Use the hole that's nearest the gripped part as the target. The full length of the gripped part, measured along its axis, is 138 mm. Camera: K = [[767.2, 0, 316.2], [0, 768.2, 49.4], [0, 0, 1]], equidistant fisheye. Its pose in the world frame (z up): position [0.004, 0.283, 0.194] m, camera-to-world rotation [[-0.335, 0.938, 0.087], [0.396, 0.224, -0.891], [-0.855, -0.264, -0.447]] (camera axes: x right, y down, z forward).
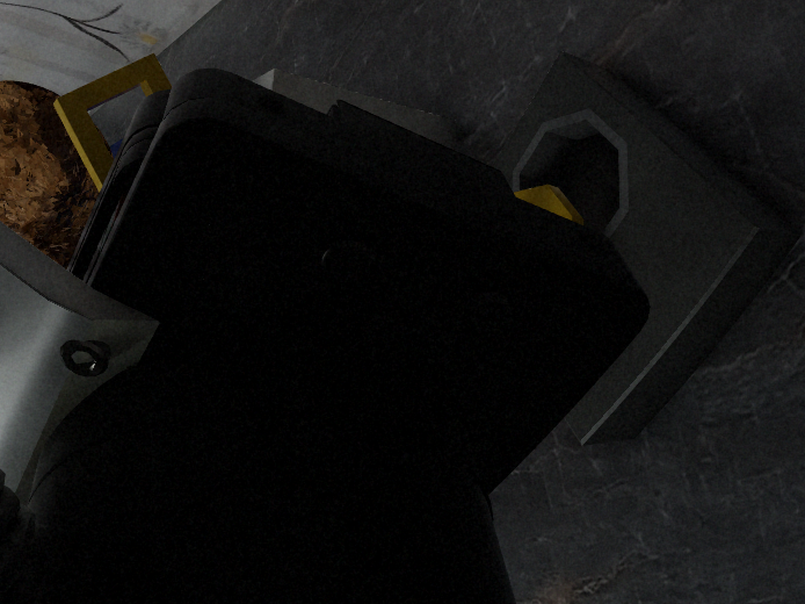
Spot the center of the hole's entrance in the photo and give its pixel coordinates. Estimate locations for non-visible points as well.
(566, 189)
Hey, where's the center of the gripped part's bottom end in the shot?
(534, 255)
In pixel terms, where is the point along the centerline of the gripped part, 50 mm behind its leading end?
(393, 213)
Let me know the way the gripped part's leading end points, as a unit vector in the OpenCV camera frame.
[0.86, 0.35, 0.36]
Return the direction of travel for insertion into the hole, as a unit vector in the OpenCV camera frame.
[0.86, 0.26, 0.45]
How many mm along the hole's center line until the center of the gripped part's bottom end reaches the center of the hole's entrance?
6 mm
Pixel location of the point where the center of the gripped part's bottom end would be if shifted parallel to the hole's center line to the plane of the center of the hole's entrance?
(548, 257)
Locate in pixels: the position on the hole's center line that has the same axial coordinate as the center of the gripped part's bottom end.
(553, 186)
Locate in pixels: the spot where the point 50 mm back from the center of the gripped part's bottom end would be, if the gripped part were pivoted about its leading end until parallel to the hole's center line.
(396, 233)
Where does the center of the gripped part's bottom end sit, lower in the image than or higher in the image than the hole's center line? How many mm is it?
lower, 20 mm
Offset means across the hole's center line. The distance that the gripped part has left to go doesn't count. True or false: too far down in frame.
True
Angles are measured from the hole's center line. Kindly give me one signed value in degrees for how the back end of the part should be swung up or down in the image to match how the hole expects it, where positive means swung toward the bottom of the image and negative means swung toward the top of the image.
+5°
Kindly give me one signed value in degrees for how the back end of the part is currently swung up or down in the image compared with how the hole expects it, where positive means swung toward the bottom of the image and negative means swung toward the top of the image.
-5°
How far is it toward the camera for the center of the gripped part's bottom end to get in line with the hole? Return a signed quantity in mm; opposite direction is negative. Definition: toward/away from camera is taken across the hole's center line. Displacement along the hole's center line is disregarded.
2
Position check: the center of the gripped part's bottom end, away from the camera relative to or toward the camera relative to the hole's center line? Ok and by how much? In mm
away, 2 mm
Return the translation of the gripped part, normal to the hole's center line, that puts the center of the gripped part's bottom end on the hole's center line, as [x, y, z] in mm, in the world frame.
[-20.1, -3.8, 0.0]
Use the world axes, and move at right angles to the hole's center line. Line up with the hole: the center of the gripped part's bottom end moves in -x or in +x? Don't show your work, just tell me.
-x
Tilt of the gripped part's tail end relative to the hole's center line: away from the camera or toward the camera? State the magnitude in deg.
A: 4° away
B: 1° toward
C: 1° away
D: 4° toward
A
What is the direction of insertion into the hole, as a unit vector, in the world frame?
[0.00, 0.00, -1.00]
